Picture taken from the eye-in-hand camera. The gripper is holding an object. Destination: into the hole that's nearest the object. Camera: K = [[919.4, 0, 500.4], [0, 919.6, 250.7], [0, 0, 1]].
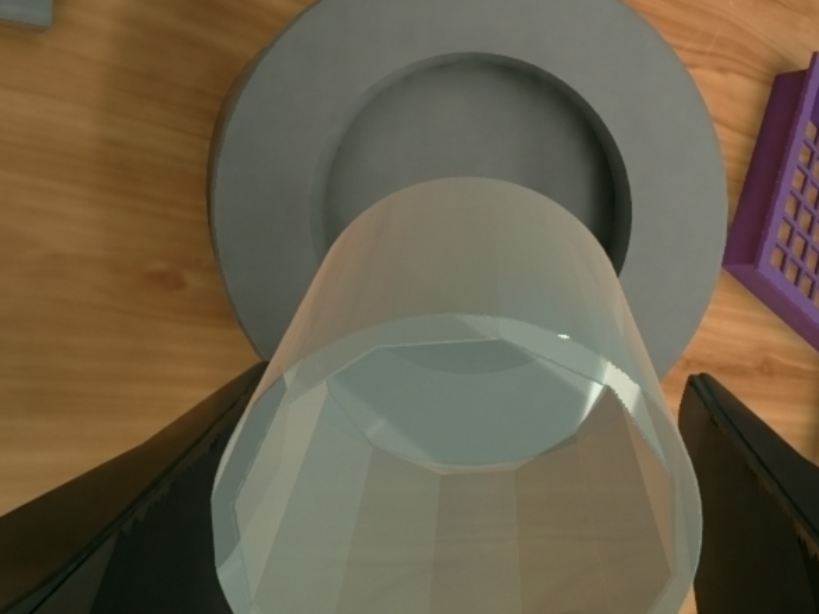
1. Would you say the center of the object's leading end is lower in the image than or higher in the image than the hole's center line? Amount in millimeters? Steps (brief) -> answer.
Leading end at [467, 330], hole at [471, 216]
Gap along the axis ≈ 11.4 mm
Pushed straight in, it lands at [467, 318]
Its miss has a component of 102.4 px down in the image
Scale that way ≈ 4.94 px/mm
Offset = 102.4 / 4.94 = 20.7 mm
So: Lower, 20.7 mm
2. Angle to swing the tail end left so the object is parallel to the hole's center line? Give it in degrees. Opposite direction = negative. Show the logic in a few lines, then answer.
Leading end at [467, 330]
50 mm back along its center line: [460, 472]
If it were straight, that would be at [468, 404]
The difference has a component of 7.8 px left
At about 7.32 px/mm, that's 7.8 / 7.32 = 1.1 mm
Its tail end leans asin(1.1 / 50) = 1° that way, so its leading end points right
So: -1
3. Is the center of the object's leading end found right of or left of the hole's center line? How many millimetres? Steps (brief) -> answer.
Leading end at [467, 330], hole at [471, 216]
Gap along the axis ≈ 11.4 mm
Pushed straight in, it lands at [467, 318]
Its miss has a component of 4.8 px left
Scale that way ≈ 4.99 px/mm
Offset = 4.8 / 4.99 = 1.0 mm
So: Left, 1.0 mm
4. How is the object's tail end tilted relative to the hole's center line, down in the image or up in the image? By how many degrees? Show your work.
Leading end at [467, 330]
50 mm back along its center line: [460, 472]
If it were straight, that would be at [468, 404]
The difference has a component of 70.2 px down in the image
At about 7.09 px/mm, that's 70.2 / 7.09 = 9.9 mm
Its tail end leans asin(9.9 / 50) = 11° that way, so its leading end points up in the image
So: Down, 11°
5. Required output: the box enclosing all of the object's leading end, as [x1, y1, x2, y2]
[309, 176, 624, 468]
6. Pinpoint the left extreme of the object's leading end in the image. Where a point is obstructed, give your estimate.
[309, 329]
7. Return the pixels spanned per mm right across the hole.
5.0
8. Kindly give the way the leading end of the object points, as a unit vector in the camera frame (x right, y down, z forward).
[-0.02, -0.31, 0.95]
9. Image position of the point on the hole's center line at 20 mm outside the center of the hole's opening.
[472, 225]
